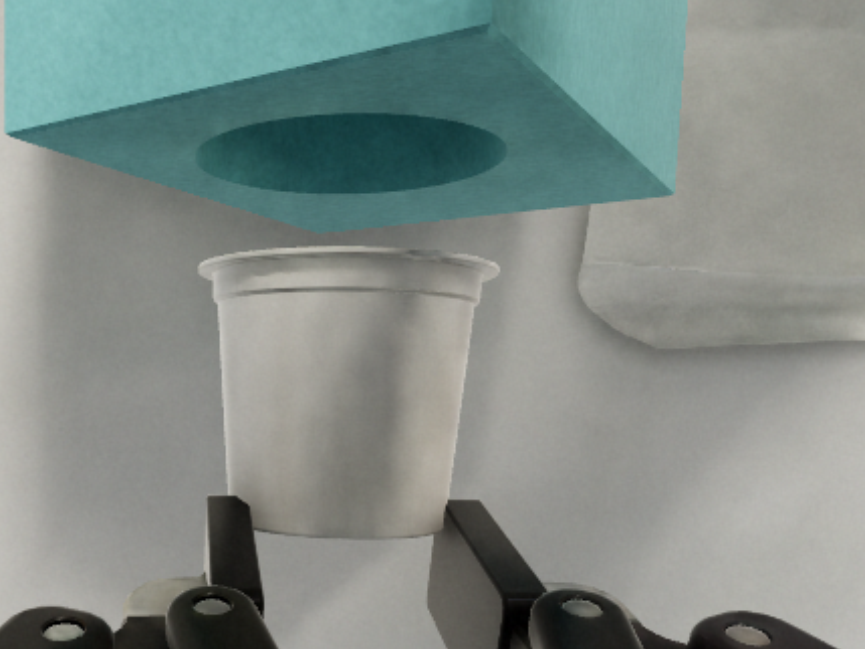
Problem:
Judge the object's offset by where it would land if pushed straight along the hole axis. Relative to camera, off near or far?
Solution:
Near

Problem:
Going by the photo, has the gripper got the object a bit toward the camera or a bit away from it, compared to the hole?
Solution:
A bit toward the camera, 6.8 mm.

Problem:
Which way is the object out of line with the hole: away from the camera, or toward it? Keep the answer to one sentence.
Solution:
It is out of line toward the camera.
